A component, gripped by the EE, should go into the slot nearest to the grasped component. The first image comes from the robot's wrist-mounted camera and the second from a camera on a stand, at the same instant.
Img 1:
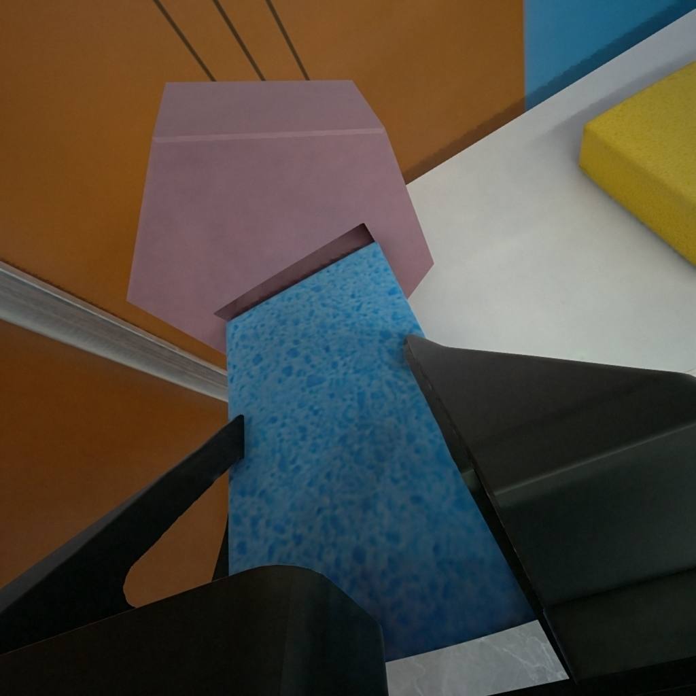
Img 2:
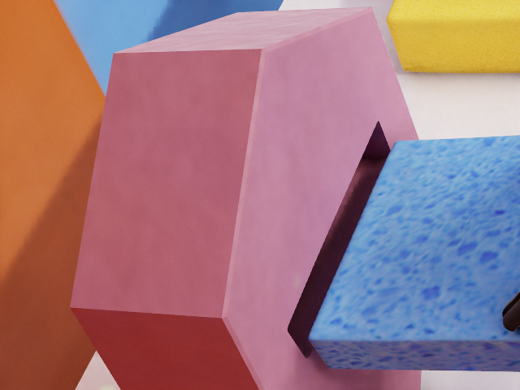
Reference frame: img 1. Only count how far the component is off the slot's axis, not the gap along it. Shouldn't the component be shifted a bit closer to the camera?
Yes
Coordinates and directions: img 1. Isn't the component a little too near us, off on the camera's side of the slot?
No
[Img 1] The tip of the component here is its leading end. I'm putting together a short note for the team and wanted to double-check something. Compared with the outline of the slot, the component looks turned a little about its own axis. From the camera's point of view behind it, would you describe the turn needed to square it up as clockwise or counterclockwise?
Counterclockwise
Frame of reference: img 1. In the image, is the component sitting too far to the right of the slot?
Yes
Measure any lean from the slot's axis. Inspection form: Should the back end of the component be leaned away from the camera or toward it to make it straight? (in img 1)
The back end should be leaned 3° away from the camera.
